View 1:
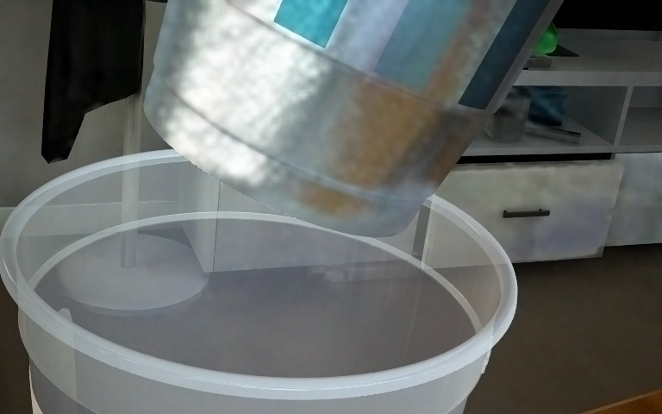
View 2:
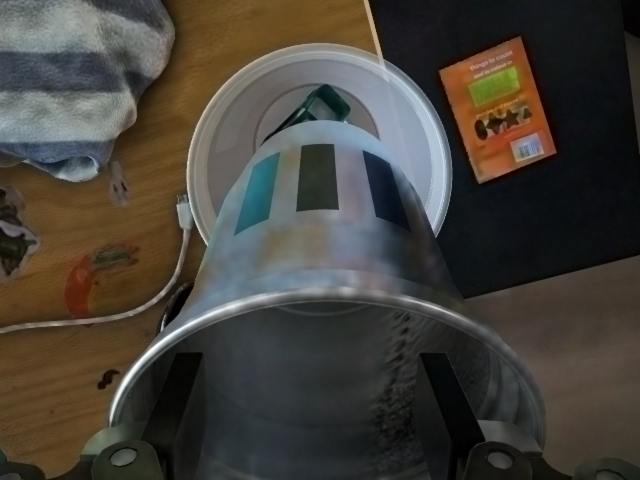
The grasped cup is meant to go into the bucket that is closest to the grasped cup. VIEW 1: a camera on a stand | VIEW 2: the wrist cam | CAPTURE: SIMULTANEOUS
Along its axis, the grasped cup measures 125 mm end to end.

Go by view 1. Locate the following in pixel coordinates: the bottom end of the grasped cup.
[278, 163]
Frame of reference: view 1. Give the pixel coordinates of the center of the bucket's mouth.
[265, 238]
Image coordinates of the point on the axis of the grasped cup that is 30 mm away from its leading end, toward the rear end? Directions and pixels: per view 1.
[334, 40]
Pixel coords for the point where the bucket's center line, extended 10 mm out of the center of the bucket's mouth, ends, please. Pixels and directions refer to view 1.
[269, 198]
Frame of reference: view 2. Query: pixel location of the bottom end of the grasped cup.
[321, 193]
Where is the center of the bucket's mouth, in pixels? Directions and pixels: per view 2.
[319, 183]
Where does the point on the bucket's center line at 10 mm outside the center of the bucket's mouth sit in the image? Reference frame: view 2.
[319, 186]
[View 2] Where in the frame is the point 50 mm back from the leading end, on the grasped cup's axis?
[324, 266]
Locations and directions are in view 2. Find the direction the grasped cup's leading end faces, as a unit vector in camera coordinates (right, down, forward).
[-0.02, -0.55, 0.84]
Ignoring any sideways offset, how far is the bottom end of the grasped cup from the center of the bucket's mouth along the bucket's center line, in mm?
18.3 mm
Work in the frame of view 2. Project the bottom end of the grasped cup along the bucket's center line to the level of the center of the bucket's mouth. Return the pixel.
[320, 186]
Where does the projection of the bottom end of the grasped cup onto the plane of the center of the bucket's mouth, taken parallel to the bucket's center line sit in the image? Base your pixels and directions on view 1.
[270, 237]
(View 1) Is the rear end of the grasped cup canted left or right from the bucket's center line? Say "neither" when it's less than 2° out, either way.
right
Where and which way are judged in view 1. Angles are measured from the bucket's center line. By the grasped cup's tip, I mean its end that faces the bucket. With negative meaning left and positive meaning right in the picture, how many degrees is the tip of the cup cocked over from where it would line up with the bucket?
-17.8°
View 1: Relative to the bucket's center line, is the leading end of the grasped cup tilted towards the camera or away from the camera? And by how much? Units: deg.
towards, 4.8°
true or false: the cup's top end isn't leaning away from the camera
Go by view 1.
false
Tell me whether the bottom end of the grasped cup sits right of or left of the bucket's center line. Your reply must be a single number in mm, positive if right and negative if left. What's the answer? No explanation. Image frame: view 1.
1.2
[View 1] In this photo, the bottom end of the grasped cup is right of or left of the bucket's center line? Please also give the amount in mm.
right, 1.2 mm
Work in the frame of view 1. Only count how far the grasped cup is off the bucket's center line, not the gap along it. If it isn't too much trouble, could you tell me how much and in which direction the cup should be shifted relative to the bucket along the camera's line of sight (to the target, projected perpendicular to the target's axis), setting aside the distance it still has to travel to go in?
0.9 mm toward the camera
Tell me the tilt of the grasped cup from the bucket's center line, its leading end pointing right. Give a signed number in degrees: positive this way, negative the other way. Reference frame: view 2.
-0.4
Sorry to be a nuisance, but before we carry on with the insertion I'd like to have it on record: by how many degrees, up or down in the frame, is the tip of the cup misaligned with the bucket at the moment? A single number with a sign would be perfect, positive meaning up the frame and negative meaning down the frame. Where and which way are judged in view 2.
+18.4°
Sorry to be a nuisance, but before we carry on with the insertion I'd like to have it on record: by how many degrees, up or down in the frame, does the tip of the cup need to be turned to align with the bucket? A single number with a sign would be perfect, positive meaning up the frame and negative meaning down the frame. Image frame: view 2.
-18.4°
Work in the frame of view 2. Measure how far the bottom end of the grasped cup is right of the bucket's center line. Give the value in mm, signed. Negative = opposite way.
0.6
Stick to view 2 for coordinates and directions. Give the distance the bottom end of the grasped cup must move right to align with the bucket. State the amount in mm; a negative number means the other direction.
-0.6
